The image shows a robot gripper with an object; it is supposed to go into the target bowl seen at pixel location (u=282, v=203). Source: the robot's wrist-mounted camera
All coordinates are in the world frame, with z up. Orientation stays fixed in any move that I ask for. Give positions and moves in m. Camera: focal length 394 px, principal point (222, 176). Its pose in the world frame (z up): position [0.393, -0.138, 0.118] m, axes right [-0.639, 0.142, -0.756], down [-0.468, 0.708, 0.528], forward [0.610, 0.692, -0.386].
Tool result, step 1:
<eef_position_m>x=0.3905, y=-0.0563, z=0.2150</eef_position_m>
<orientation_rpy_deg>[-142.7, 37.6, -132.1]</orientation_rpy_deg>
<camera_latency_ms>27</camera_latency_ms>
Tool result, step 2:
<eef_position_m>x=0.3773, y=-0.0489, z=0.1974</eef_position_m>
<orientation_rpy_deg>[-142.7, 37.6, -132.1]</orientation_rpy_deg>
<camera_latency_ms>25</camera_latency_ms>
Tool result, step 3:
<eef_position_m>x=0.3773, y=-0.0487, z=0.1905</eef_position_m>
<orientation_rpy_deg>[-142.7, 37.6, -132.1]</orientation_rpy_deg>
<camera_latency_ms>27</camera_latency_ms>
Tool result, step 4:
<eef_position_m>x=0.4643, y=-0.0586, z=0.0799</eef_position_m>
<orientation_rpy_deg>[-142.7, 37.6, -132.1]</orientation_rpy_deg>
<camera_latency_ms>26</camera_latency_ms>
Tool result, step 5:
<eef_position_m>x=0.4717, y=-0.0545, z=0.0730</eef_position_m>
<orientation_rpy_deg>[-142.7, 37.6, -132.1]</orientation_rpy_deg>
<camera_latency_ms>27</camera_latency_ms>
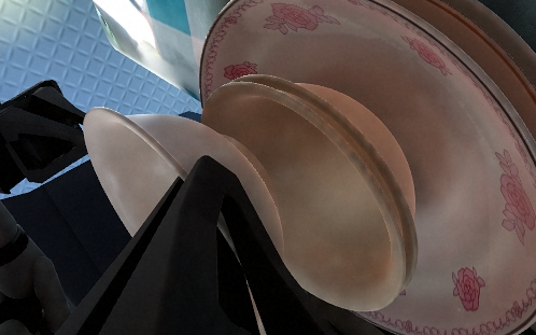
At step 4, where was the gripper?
x=0.4643, y=-0.0586, z=0.0799
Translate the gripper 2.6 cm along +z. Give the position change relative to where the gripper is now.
x=0.0000, y=0.0000, z=0.0260
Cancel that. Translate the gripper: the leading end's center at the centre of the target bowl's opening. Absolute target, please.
x=0.4503, y=-0.0499, z=0.0668
